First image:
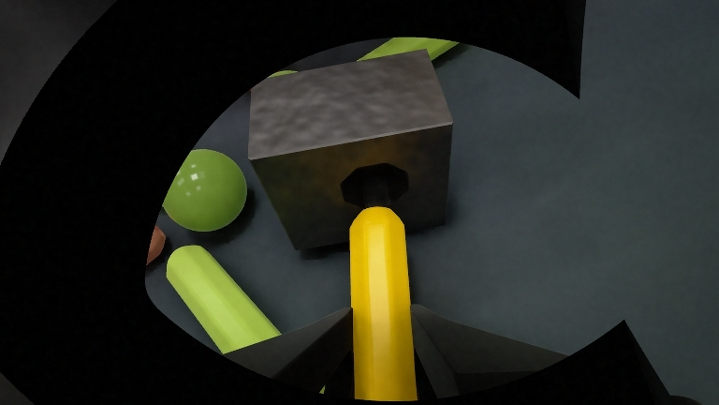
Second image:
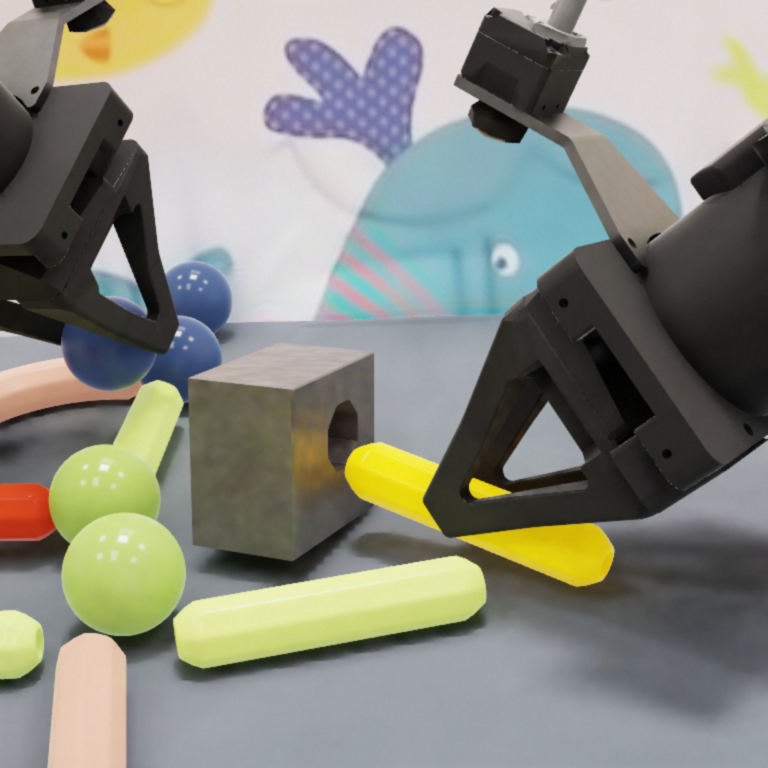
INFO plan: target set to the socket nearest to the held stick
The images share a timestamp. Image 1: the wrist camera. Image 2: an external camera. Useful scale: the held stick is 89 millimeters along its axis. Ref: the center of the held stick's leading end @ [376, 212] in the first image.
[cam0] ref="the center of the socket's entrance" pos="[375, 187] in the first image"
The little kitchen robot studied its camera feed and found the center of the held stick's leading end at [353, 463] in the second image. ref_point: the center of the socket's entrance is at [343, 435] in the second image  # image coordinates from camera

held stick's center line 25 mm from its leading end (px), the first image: [380, 286]
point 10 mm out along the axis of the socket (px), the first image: [379, 212]
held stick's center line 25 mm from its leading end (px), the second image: [420, 490]
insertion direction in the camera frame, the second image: [-0.91, -0.10, 0.40]
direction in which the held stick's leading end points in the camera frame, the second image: [-0.84, -0.31, 0.44]
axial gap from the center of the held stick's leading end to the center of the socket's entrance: 4 mm
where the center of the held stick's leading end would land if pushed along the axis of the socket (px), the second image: [341, 462]
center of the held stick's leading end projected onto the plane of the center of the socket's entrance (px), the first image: [374, 202]

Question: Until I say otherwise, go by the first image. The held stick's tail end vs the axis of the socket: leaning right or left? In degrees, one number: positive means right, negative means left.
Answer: -6.6

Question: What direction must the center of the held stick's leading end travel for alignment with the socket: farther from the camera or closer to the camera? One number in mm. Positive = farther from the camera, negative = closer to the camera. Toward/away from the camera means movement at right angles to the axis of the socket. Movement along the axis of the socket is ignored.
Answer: -9

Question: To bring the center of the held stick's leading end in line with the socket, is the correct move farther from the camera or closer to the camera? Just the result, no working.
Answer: closer

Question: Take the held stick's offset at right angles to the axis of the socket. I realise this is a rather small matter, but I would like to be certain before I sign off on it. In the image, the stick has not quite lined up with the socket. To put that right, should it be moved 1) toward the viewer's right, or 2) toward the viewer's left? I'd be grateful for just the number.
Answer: 1

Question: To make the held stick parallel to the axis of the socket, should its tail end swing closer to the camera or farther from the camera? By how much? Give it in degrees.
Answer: 11.3° closer

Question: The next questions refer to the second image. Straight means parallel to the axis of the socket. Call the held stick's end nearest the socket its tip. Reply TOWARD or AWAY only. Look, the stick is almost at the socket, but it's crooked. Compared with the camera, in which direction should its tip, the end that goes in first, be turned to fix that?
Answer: TOWARD

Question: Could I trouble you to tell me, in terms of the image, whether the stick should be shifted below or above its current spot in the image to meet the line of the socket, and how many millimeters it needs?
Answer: Above, 8 mm

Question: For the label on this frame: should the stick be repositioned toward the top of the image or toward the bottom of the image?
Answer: Top

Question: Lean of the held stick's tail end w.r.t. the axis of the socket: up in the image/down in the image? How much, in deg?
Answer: 12.8° down

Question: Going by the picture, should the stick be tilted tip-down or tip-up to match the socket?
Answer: tip-down
